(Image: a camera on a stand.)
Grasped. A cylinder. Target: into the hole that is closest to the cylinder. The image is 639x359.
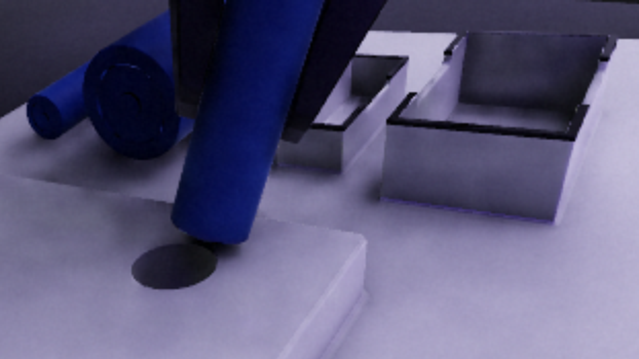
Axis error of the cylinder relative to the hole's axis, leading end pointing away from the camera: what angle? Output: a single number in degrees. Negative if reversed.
-9

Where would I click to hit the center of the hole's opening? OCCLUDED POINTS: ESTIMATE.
x=173, y=265

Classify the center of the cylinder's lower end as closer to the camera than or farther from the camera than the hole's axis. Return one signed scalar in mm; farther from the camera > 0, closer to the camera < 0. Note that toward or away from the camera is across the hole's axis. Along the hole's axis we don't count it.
6.2

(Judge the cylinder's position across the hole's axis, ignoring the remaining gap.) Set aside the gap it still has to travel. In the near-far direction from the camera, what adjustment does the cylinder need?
Move it nearer the camera.

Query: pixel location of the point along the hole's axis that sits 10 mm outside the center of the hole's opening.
x=168, y=220

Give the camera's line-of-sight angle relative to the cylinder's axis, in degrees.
71

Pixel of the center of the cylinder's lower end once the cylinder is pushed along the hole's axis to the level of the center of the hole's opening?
x=210, y=244

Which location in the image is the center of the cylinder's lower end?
x=208, y=228

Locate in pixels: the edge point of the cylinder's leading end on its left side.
x=169, y=220

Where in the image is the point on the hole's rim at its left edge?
x=131, y=269

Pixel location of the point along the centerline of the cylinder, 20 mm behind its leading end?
x=237, y=128

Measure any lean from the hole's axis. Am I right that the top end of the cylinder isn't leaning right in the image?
No

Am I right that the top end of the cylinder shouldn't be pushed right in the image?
Yes

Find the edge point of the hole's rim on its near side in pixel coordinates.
x=175, y=288

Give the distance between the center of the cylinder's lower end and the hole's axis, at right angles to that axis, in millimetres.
9.8
